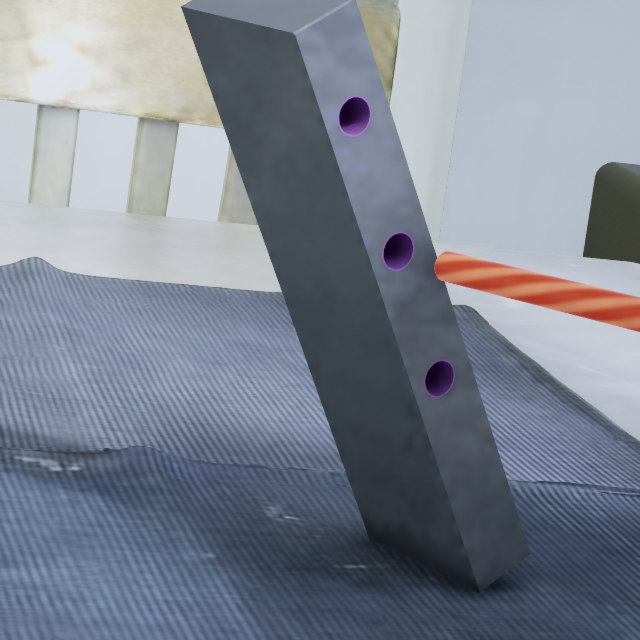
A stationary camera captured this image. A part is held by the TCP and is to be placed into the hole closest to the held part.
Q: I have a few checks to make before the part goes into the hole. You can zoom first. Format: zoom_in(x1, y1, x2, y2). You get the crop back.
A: zoom_in(360, 160, 520, 320)
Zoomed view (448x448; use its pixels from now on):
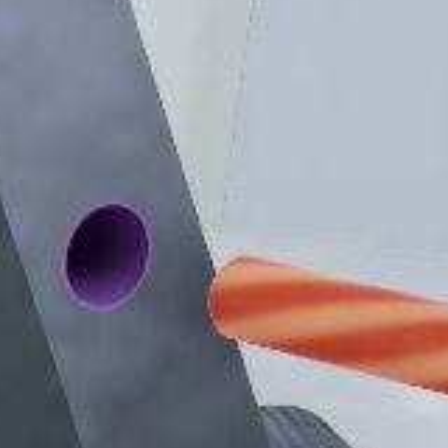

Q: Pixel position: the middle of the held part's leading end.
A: (239, 296)

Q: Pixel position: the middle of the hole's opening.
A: (107, 255)

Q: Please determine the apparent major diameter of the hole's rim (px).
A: 104 px

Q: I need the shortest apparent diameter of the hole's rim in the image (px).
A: 79 px

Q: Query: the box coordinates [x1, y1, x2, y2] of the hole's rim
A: [66, 204, 148, 306]

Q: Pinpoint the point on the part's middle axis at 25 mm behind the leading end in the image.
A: (404, 337)

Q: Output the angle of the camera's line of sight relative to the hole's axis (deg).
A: 40.3°

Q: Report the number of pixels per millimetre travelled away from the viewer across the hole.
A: 7.6

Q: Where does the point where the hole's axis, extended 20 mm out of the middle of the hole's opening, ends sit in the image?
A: (231, 298)

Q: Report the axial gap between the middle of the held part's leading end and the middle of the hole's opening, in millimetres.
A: 15.5 mm

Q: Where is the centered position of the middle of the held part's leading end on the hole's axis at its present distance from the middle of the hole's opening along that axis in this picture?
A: (203, 288)

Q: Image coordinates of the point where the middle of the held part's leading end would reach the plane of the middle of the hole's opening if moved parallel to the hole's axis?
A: (143, 264)

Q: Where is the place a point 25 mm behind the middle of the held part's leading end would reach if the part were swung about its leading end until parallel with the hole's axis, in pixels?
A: (402, 351)

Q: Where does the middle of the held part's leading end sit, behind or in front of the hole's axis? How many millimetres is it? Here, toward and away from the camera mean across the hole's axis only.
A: behind, 4.9 mm

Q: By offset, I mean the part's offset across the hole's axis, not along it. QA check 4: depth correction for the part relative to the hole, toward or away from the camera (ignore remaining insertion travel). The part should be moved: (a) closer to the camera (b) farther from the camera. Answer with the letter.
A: a

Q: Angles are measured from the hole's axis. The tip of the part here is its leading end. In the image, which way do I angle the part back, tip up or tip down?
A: Tip up

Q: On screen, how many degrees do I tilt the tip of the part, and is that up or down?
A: 3.0°, up

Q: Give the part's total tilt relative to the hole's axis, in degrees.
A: 3.1°
